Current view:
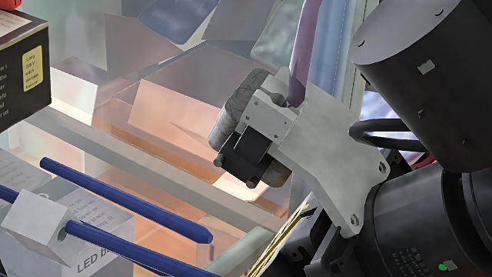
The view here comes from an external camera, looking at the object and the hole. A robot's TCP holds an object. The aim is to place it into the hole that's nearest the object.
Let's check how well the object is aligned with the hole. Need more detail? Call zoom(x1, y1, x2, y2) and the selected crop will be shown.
zoom(30, 170, 130, 270)
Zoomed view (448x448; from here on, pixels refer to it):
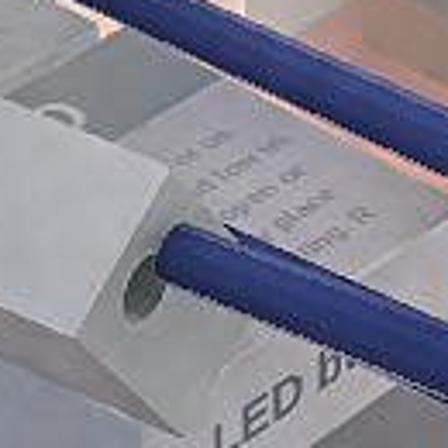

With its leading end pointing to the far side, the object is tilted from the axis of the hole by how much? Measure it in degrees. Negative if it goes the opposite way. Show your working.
Leading end at [172, 252]
30 mm back along its center line: [382, 335]
If it were straight, that would be at [373, 337]
The difference has a component of 7.9 px to the far side
At about 3.71 px/mm, that's 7.9 / 3.71 = 2.1 mm
Its back end leans asin(2.1 / 30) = 4° that way, so its leading end points to the near side
=> -4
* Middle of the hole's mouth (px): [145, 288]
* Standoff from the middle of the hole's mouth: 2.2 mm
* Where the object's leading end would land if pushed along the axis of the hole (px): [158, 246]
